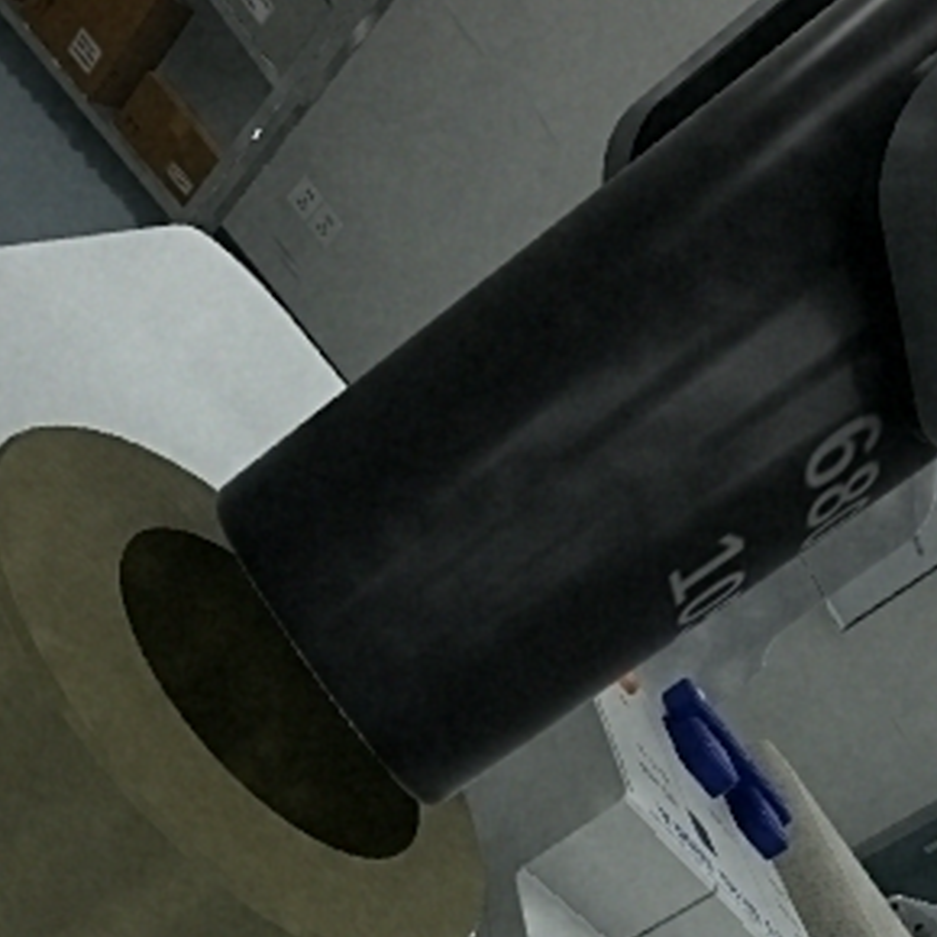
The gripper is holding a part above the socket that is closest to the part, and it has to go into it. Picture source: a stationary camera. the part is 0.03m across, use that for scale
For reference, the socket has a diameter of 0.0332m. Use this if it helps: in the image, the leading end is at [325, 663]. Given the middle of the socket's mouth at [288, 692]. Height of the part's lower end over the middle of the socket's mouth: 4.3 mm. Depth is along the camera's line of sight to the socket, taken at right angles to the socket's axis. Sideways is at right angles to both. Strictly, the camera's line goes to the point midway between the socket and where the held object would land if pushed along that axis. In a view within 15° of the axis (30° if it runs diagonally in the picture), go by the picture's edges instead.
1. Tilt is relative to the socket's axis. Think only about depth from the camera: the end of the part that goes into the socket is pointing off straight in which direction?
Toward the camera
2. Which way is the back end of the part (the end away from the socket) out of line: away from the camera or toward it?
Away from the camera
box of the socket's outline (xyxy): [119, 527, 419, 858]
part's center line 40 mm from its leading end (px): [743, 354]
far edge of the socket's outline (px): [339, 647]
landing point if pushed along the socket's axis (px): [289, 695]
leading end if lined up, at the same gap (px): [323, 661]
